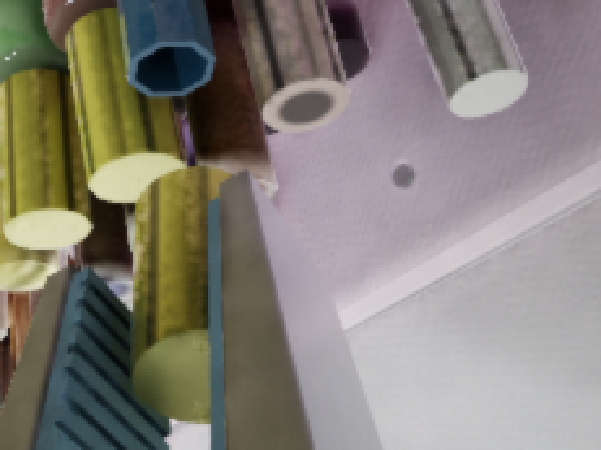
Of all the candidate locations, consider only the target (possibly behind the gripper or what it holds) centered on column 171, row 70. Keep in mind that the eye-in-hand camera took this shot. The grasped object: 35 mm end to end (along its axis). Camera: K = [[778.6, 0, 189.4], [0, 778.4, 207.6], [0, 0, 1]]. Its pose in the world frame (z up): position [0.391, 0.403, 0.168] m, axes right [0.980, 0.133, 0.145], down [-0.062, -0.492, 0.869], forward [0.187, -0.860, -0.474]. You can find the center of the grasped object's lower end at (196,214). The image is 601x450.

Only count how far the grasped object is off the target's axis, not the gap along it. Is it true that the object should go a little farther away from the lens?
No
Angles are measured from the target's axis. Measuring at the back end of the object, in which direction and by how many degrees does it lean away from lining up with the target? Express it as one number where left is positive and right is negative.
+4°
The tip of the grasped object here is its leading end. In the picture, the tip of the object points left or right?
right
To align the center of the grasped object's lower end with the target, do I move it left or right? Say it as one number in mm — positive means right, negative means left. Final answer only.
-0.1
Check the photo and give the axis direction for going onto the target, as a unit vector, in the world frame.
[0.00, 0.00, -1.00]
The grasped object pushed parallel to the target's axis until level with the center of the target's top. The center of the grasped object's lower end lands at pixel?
(175,92)
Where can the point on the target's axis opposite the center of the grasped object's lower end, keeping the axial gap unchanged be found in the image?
(192,195)
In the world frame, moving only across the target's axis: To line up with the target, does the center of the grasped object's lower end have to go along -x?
Yes
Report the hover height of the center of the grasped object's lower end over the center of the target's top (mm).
25.9
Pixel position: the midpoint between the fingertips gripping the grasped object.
(186,294)
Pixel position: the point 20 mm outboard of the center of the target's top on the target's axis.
(187,164)
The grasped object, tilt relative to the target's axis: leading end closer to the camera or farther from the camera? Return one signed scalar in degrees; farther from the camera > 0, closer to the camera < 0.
22
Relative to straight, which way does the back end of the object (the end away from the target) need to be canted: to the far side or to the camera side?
Far side
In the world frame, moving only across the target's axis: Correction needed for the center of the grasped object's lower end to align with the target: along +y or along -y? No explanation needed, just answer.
+y
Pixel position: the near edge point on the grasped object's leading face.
(190,165)
